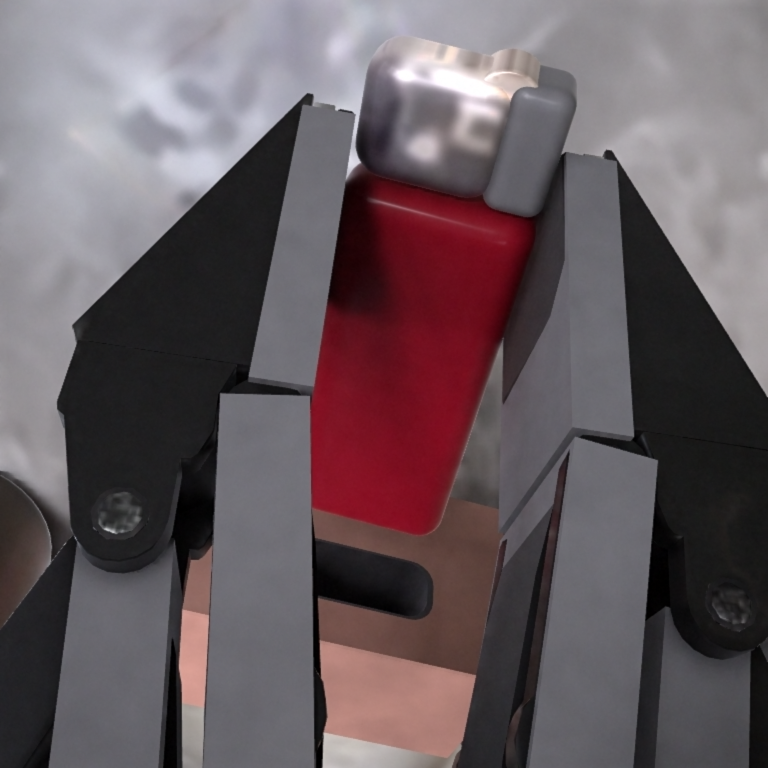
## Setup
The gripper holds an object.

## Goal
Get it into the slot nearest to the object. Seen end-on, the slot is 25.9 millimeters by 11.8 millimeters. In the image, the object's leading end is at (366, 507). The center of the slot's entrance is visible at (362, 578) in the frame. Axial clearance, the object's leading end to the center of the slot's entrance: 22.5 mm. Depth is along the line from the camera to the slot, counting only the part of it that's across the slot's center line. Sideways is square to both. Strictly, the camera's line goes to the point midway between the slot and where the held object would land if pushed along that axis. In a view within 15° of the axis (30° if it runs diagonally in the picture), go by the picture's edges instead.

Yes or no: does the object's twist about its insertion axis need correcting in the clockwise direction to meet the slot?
No
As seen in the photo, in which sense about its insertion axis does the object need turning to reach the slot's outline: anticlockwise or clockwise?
anticlockwise
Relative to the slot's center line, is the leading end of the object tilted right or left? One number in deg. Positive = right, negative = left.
7.7
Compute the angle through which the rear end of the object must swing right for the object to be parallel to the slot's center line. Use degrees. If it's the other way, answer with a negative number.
7.7
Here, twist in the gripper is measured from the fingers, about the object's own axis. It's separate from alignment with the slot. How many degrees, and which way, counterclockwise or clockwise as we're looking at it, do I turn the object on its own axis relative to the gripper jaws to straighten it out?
8.2 degrees counterclockwise
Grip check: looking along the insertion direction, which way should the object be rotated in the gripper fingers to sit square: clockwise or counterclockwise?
Counterclockwise
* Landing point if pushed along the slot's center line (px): (332, 577)
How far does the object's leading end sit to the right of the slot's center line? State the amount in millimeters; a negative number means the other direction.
-5.1
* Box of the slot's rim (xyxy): [294, 541, 427, 615]
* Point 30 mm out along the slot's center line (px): (413, 481)
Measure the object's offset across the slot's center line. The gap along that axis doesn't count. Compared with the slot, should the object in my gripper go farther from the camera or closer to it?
It should go farther from the camera.
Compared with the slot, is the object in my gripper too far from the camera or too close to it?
It's too close to the camera.
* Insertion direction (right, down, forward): [-0.30, 0.68, 0.67]
